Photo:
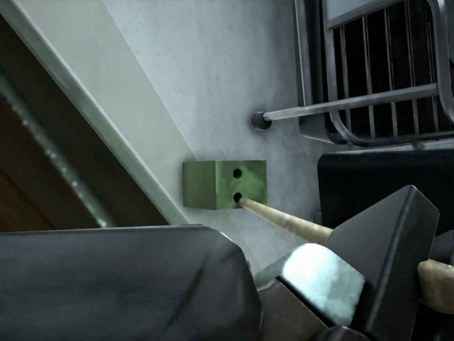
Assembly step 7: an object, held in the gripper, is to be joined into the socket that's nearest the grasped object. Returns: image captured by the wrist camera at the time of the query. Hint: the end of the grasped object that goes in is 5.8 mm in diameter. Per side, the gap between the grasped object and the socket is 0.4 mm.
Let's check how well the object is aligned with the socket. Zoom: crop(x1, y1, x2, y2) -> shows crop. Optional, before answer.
crop(200, 150, 300, 250)
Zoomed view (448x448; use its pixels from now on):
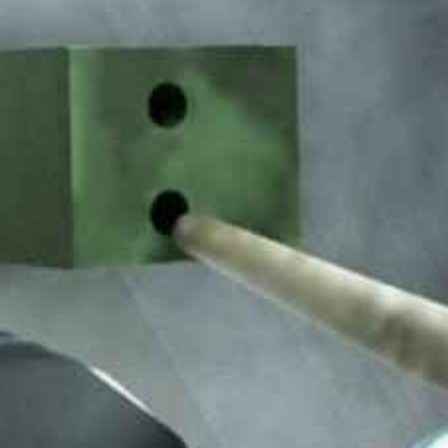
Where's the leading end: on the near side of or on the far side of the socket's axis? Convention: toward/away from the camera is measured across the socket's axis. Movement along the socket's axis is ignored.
Far side
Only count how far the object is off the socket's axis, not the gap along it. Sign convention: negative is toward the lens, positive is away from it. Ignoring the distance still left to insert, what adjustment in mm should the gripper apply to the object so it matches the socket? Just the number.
-3
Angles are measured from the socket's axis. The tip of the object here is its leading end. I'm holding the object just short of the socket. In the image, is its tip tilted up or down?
Up
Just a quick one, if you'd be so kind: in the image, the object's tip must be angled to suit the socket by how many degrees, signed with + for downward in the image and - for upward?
+2°
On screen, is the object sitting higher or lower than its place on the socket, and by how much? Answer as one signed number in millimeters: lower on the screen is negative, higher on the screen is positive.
-2 mm
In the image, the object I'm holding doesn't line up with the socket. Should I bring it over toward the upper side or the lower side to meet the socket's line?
upper
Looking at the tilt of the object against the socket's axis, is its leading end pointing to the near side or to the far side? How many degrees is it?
27 degrees to the far side
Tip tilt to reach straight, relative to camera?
27° toward the camera.
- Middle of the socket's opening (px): (169, 213)
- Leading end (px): (191, 232)
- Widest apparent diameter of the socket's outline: 47 px
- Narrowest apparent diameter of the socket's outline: 39 px
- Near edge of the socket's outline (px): (150, 211)
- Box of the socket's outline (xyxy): [150, 190, 189, 236]
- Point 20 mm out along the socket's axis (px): (252, 218)
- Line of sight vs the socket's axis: 33 degrees
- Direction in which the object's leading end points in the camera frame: [-0.09, 0.01, 1.00]
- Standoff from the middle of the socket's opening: 2 mm
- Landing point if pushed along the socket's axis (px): (184, 231)
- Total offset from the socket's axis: 4 mm
